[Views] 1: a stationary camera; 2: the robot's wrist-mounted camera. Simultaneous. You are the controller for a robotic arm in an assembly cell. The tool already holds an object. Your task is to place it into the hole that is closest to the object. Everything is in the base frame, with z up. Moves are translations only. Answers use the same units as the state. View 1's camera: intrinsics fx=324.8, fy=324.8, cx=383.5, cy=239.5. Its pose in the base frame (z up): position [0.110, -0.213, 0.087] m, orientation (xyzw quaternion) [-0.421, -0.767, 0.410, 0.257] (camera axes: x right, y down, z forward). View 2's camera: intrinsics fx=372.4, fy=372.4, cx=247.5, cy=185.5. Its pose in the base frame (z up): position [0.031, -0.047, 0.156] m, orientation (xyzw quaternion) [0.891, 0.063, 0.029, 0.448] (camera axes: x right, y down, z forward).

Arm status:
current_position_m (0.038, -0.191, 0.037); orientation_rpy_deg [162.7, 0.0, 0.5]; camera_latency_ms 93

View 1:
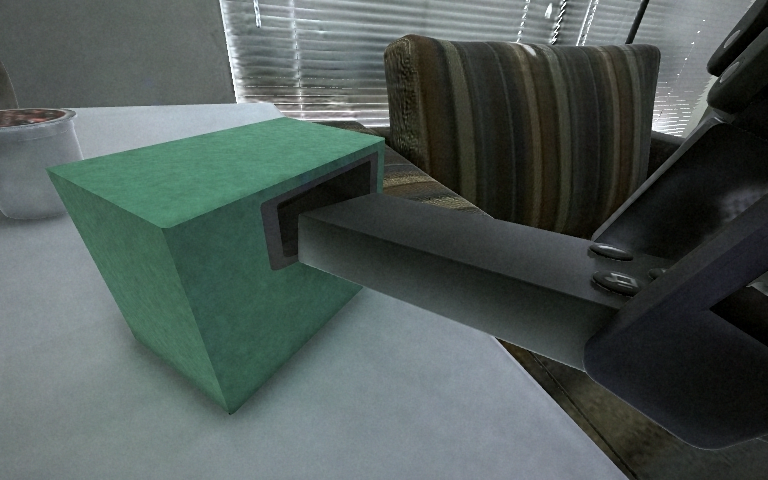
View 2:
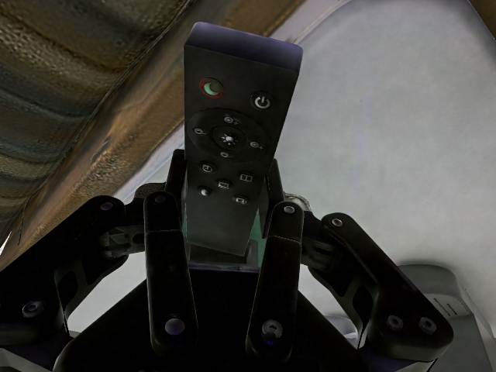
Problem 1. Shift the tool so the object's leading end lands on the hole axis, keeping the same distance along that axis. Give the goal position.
(0.040, -0.191, 0.044)
